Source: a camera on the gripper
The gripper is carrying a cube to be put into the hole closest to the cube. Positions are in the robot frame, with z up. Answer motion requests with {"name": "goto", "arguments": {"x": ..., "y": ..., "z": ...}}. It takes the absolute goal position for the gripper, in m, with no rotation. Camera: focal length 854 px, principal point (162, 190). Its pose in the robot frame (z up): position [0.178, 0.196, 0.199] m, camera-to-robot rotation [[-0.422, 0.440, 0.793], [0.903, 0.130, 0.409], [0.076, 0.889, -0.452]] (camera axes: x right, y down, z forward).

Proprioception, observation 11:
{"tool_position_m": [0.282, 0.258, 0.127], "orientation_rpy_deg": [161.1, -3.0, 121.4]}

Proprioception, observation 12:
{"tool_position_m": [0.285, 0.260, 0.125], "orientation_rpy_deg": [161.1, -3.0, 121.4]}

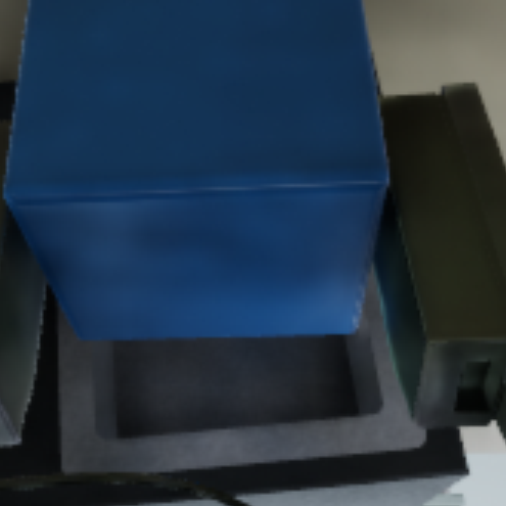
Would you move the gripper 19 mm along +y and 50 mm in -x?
{"name": "goto", "arguments": {"x": 0.235, "y": 0.279, "z": 0.125}}
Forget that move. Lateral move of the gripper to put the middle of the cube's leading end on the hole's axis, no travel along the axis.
{"name": "goto", "arguments": {"x": 0.285, "y": 0.260, "z": 0.137}}
